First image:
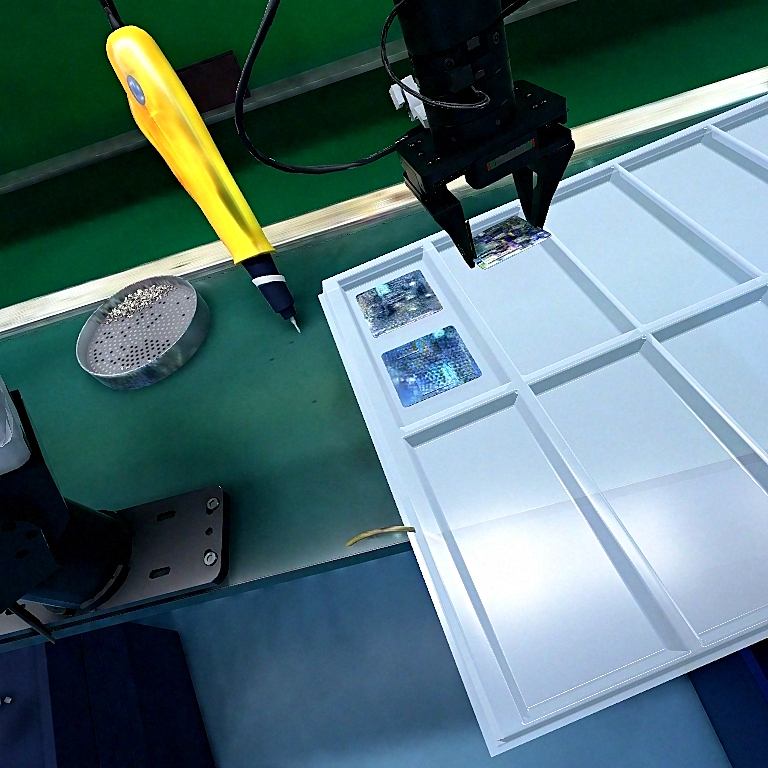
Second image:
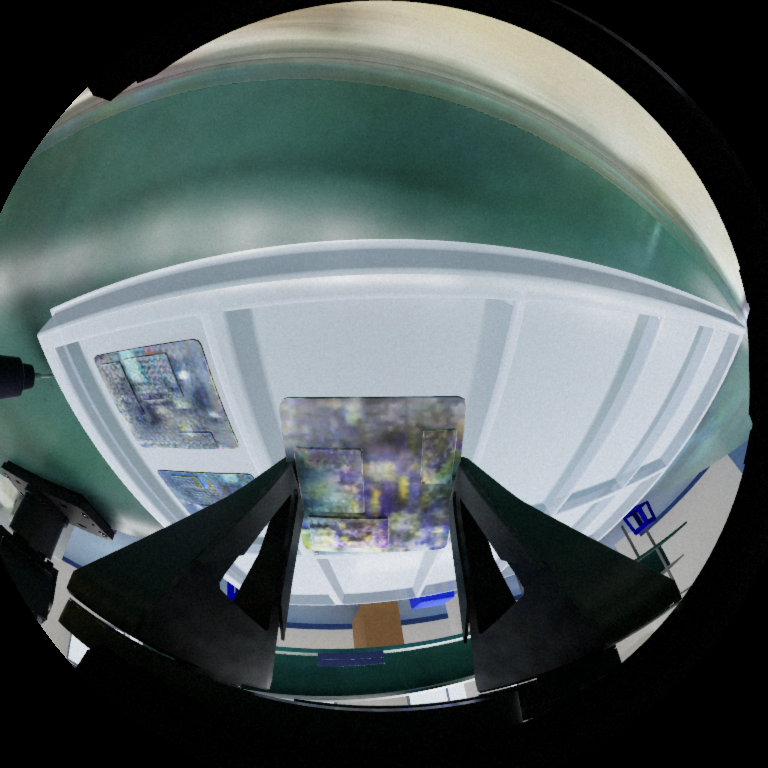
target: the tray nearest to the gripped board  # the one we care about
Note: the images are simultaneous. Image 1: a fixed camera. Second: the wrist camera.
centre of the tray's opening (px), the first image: (520, 278)
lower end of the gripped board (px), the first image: (500, 241)
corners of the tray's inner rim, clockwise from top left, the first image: (430, 241), (519, 204), (638, 327), (522, 377)
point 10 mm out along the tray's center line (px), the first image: (521, 269)
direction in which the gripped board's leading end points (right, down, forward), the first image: [0.40, 0.72, 0.56]
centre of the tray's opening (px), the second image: (377, 484)
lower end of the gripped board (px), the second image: (373, 487)
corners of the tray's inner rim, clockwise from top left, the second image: (221, 310), (518, 299), (442, 544), (313, 556)
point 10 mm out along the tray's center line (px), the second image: (379, 502)
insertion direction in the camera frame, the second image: [-0.12, -0.57, 0.81]
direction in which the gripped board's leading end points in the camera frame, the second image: [-0.02, -0.27, 0.96]
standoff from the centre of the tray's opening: 21 mm
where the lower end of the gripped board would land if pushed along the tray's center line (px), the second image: (368, 444)
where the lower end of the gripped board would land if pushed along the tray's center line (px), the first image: (501, 260)
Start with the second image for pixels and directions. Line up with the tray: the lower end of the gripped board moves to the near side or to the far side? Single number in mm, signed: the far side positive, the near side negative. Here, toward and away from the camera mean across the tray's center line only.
28
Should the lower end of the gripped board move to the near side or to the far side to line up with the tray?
far side
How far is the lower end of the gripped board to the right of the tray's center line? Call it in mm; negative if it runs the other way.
-2
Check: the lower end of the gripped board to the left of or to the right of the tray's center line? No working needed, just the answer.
left
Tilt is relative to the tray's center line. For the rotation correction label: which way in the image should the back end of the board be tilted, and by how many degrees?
Right, 4°
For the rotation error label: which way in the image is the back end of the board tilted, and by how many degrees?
Left, 4°
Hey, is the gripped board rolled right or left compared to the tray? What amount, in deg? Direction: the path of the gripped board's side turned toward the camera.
right, 1 degree
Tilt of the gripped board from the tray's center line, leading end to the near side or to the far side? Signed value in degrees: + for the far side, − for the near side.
20
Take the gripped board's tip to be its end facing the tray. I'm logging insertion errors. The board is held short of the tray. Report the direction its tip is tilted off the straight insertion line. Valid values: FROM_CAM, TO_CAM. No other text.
FROM_CAM
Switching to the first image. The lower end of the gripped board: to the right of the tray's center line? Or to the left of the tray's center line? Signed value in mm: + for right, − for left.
-16
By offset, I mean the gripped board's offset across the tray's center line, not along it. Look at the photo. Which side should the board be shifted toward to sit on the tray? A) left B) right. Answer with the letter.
B
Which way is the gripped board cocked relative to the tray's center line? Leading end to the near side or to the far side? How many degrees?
near side, 15 degrees
